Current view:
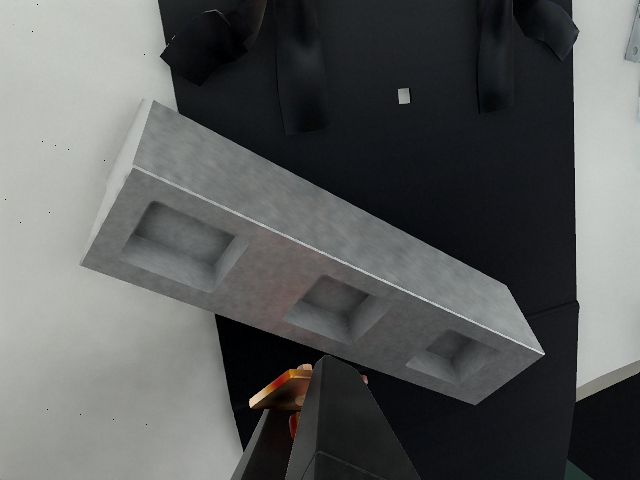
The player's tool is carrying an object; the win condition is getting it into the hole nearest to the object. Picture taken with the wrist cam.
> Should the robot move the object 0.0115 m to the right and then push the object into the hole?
No. Swing the object's rear end 3.5° to the left and 14.9° nearer to the camera, pivoting on its leading end. Then make that move, and slide it straight in.
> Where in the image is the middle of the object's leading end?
[304, 366]
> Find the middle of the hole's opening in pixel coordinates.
[337, 312]
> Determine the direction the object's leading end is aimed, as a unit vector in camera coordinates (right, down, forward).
[-0.20, -0.79, 0.57]
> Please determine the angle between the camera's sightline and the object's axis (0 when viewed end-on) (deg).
68.3
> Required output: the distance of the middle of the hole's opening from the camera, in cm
14.9 cm
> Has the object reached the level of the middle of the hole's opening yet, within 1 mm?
no
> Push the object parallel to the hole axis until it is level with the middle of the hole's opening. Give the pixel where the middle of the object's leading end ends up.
[299, 318]
